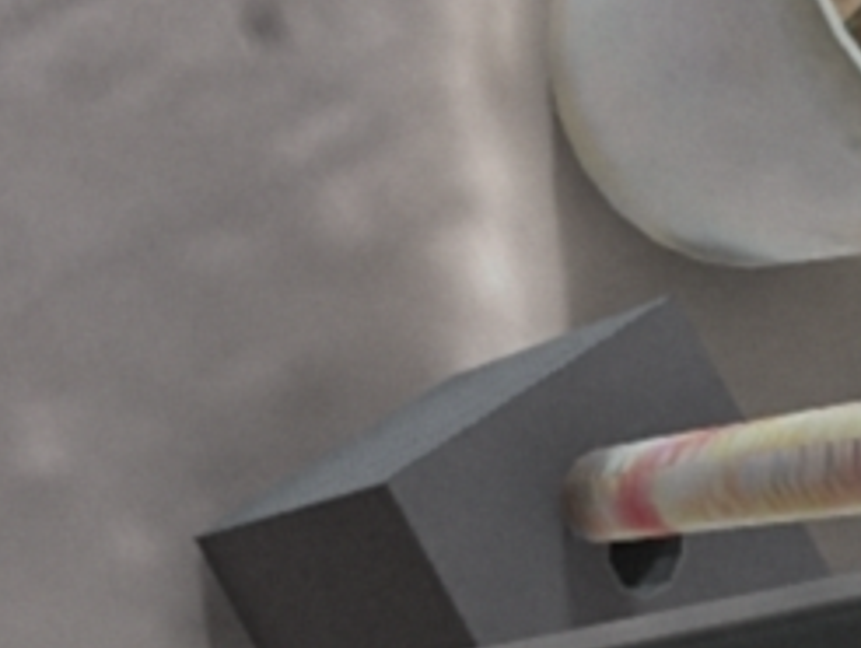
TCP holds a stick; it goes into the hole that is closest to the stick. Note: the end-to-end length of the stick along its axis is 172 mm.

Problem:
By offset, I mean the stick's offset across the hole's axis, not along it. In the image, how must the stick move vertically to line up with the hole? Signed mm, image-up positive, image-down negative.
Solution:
-3.4 mm
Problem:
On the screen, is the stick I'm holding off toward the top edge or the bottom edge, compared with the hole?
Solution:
top
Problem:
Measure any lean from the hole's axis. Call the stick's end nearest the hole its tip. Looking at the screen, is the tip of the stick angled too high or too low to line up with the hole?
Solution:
Too high
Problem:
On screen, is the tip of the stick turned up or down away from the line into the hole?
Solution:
up
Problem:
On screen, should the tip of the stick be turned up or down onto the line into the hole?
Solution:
down
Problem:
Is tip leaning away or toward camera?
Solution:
away
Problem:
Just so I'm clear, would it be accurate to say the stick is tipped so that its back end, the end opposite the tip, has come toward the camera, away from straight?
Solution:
Yes
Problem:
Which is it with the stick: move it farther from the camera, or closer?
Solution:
Move it farther from the camera, 3.4 mm.
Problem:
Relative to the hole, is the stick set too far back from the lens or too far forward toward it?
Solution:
Too far forward toward the lens, 3.4 mm.
